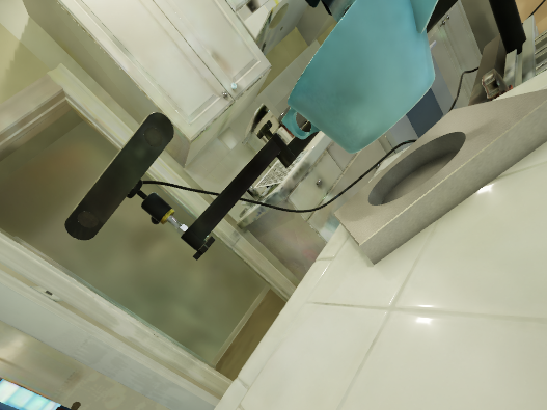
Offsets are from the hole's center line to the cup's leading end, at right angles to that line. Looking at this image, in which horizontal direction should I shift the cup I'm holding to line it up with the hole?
To the left.

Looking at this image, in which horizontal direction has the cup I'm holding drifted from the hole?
To the right.

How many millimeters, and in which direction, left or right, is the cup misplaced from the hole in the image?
4.1 mm, right

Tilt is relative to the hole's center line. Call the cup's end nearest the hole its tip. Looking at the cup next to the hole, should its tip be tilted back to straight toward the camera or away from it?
Its tip should be tilted back away from the camera.

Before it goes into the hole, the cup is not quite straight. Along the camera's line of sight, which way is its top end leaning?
Away from the camera

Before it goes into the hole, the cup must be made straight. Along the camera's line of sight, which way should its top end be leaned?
Toward the camera
